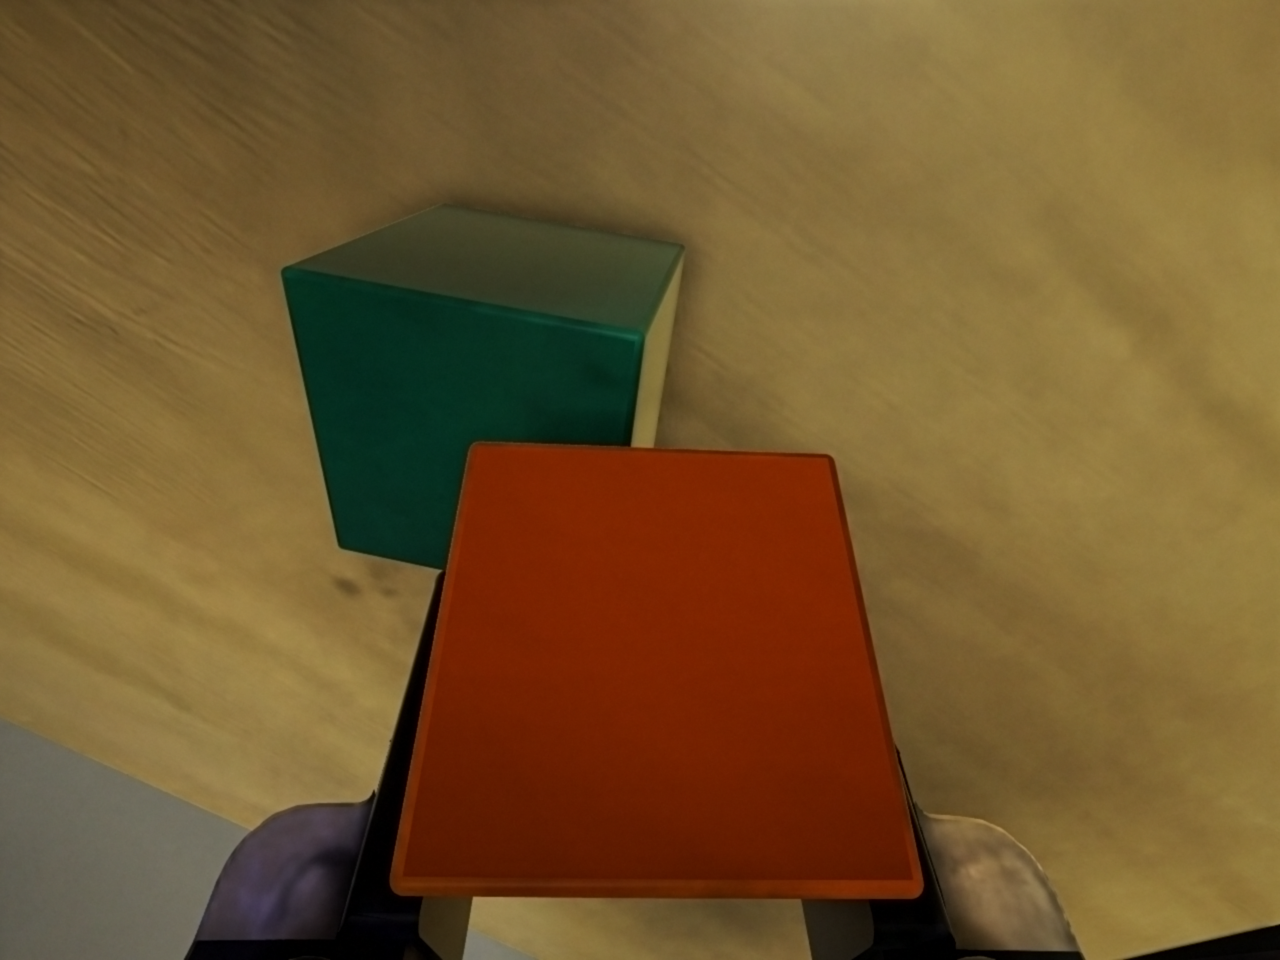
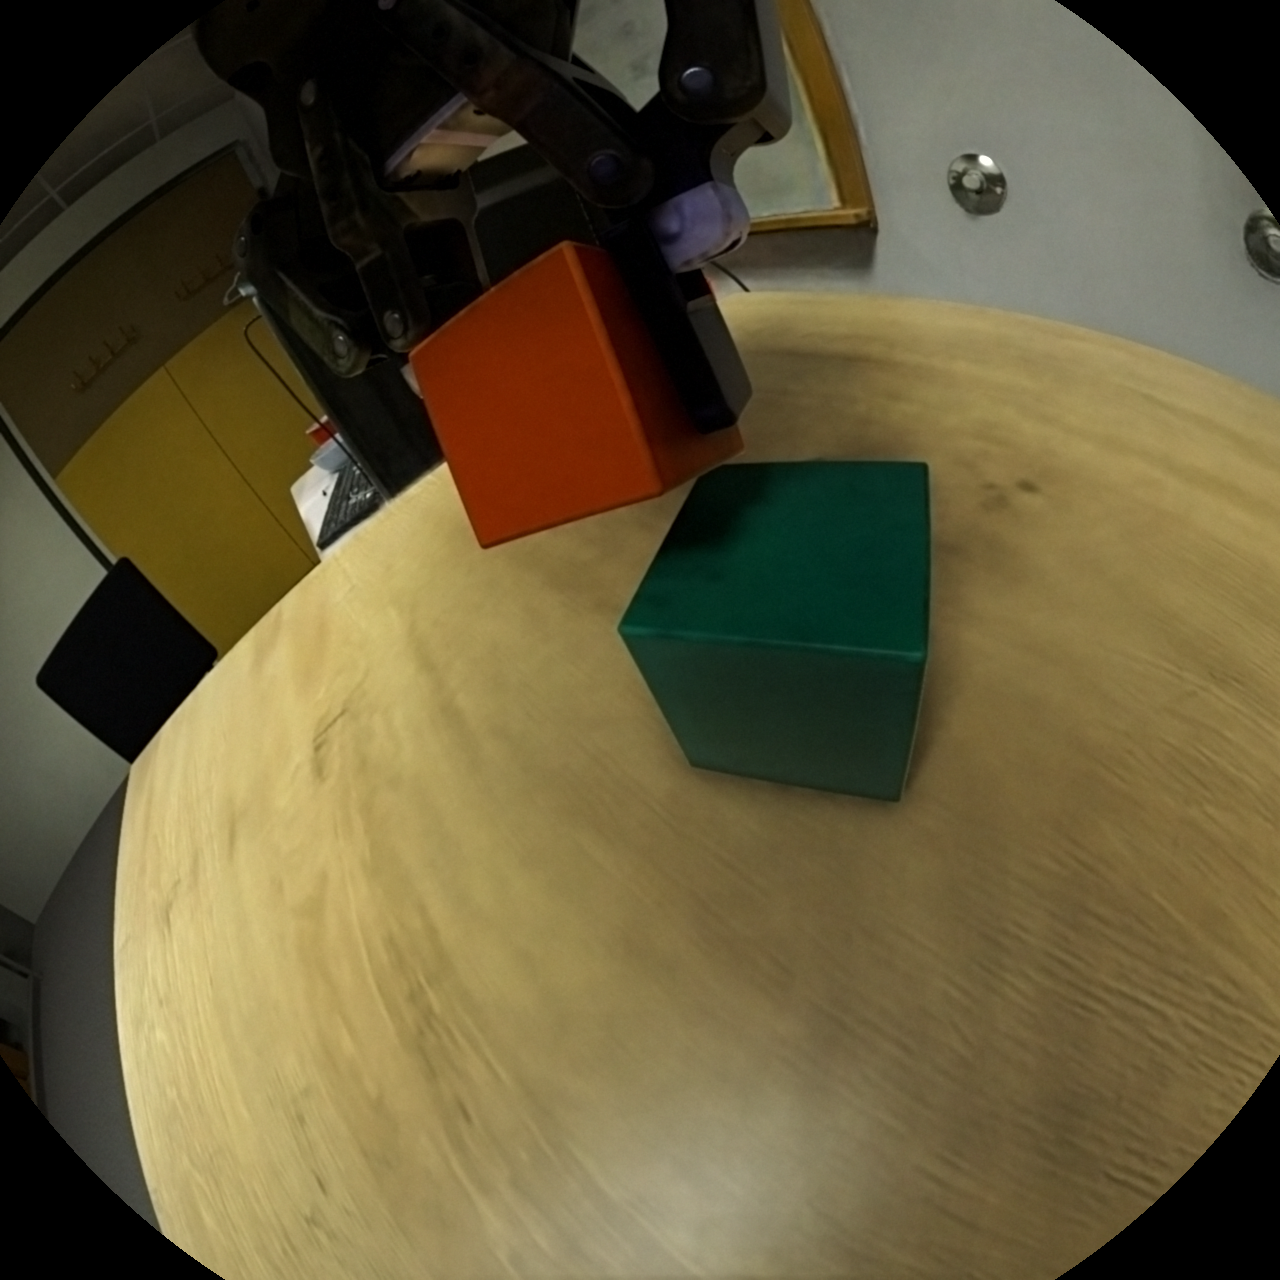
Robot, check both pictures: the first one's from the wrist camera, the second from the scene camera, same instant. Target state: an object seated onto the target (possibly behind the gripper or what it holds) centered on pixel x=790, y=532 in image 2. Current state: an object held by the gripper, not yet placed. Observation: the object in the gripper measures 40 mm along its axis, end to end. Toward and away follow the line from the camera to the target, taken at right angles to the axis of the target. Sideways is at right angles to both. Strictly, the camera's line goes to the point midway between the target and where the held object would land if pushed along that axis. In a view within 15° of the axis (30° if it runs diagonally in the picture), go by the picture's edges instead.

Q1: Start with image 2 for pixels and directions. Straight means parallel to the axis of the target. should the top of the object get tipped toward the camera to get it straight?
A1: yes
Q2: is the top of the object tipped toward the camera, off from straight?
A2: no
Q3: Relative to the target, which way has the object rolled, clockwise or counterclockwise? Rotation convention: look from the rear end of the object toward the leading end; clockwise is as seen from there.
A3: Counterclockwise
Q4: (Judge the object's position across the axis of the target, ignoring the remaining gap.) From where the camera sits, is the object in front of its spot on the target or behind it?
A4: behind
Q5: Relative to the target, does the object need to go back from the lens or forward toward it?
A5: Forward toward the lens, 11.8 mm.
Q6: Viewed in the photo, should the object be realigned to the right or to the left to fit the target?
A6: Right
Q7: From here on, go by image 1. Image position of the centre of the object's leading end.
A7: (644, 531)
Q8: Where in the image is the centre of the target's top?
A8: (463, 461)
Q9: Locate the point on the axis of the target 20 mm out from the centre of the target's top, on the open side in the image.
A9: (399, 543)
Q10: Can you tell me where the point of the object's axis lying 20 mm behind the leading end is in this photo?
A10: (643, 685)
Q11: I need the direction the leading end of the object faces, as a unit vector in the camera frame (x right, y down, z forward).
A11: [0.01, -0.84, 0.55]
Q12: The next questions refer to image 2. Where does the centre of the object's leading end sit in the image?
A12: (619, 496)
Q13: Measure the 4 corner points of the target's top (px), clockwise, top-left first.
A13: (702, 462), (928, 458), (929, 659), (611, 629)
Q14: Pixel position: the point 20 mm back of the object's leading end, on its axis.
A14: (582, 395)
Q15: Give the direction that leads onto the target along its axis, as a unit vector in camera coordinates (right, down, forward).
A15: [0.33, 0.64, 0.69]
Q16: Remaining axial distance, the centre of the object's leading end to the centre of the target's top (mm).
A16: 10.9 mm
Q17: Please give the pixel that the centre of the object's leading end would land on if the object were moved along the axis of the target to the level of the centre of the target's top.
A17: (639, 540)
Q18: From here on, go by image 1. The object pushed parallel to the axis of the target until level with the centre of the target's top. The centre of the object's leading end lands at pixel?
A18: (655, 485)
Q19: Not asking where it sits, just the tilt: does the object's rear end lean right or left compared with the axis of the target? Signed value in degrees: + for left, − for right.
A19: -18
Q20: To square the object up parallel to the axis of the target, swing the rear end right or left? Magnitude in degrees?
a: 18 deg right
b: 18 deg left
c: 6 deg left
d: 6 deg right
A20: b
